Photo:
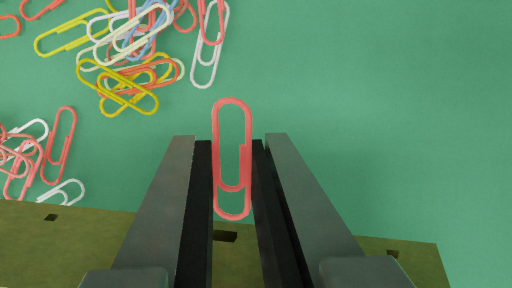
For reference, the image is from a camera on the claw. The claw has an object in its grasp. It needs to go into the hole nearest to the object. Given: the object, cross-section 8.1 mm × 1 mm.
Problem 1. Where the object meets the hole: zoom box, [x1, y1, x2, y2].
[100, 48, 340, 288]
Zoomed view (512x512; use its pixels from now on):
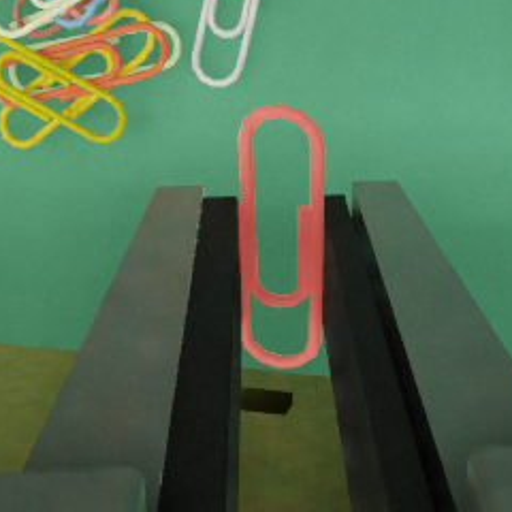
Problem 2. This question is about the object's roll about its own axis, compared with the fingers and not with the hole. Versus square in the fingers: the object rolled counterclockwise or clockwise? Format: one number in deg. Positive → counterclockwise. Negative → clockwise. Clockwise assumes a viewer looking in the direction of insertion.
-15.1
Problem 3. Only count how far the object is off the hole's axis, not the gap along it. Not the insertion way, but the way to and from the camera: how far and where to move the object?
3.1 mm farther from the camera
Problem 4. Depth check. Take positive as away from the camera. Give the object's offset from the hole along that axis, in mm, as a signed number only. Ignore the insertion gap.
-3.1
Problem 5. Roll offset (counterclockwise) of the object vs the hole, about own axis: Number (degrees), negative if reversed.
-1.4
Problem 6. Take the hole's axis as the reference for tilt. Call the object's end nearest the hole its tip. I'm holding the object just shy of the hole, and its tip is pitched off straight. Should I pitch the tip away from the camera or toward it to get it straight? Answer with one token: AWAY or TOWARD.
TOWARD
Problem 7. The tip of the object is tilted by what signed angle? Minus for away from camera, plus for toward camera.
-5.3°
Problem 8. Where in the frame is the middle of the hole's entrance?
(241, 398)
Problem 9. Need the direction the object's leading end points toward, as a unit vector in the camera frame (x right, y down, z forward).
[-0.02, 0.85, 0.52]
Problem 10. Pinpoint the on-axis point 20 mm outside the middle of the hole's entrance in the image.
(232, 222)
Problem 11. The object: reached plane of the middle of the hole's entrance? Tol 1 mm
no
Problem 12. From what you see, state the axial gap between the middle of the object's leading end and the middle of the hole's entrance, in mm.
5.9 mm
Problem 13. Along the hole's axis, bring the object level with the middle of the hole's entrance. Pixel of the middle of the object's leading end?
(281, 415)
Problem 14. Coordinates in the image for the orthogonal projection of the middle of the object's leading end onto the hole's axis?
(238, 350)
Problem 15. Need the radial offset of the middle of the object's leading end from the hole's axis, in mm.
5.0 mm
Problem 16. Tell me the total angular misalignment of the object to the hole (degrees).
5.3°
